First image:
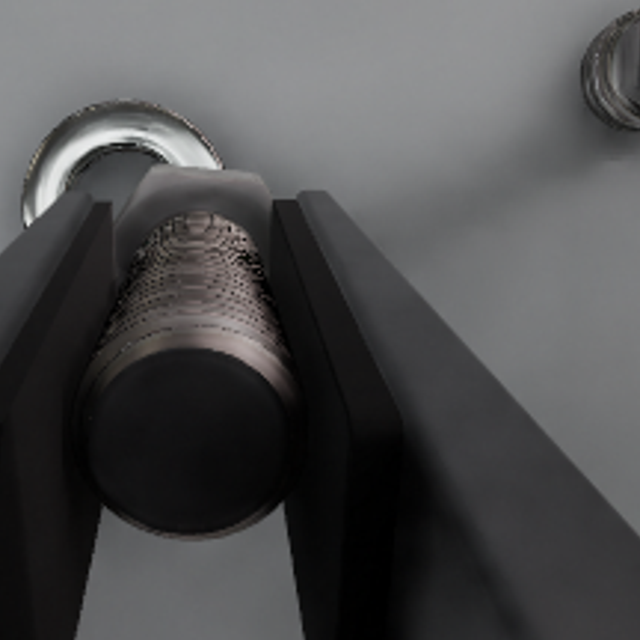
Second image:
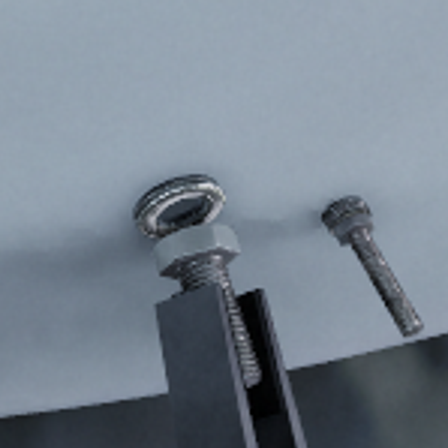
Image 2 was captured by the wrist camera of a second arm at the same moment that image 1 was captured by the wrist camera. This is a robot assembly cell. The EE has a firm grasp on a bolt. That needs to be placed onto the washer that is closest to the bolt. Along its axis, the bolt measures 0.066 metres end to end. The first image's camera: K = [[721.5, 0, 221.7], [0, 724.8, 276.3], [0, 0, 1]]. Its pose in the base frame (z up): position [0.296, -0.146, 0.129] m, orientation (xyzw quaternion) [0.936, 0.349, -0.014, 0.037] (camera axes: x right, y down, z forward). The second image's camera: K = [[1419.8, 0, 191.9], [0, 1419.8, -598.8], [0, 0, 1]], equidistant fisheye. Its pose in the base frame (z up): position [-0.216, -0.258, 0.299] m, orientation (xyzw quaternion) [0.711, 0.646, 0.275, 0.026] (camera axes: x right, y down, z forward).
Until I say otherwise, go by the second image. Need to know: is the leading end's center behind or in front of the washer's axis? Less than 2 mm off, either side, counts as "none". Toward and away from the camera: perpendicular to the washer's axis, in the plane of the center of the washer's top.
Behind
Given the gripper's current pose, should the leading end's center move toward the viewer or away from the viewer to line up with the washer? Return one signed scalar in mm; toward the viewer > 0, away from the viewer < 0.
15
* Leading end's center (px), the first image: [199, 257]
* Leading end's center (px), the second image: [191, 238]
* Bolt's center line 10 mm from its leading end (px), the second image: [198, 260]
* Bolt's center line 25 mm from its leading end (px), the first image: [197, 298]
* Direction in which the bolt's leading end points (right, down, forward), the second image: [-0.27, -0.56, 0.79]
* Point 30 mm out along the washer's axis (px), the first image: [81, 198]
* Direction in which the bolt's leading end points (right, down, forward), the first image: [-0.02, -0.24, 0.97]
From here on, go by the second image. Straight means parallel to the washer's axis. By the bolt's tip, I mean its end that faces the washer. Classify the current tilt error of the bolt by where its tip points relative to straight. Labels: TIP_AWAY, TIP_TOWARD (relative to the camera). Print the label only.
TIP_TOWARD
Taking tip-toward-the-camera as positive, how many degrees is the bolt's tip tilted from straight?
9 degrees
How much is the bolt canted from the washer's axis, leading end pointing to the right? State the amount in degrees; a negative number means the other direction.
7
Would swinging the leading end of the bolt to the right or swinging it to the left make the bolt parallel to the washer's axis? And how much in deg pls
Left, 7°
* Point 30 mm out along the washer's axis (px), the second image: [210, 272]
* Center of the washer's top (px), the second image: [182, 213]
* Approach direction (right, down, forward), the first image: [0.05, -0.06, 1.00]
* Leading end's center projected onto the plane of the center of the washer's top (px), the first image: [200, 257]
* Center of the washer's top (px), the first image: [125, 207]
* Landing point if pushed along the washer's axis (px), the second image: [188, 231]
